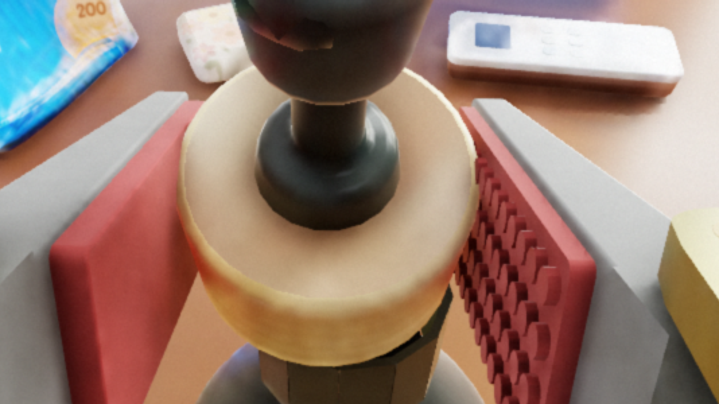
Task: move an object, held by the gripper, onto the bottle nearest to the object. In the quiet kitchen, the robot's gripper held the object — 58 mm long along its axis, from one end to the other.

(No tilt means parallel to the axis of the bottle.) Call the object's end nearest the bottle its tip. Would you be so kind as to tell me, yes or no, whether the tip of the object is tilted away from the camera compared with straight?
Yes

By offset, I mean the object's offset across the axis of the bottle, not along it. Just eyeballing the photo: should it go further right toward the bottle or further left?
It should go further right.

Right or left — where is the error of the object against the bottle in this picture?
Left
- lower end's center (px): (325, 248)
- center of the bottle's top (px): (350, 285)
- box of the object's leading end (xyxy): [200, 143, 451, 369]
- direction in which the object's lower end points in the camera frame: [0.01, 0.39, 0.92]
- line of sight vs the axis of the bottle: 40 degrees
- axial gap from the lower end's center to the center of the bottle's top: 8 mm
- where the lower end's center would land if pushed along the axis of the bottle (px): (324, 284)
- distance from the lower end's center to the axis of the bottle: 4 mm
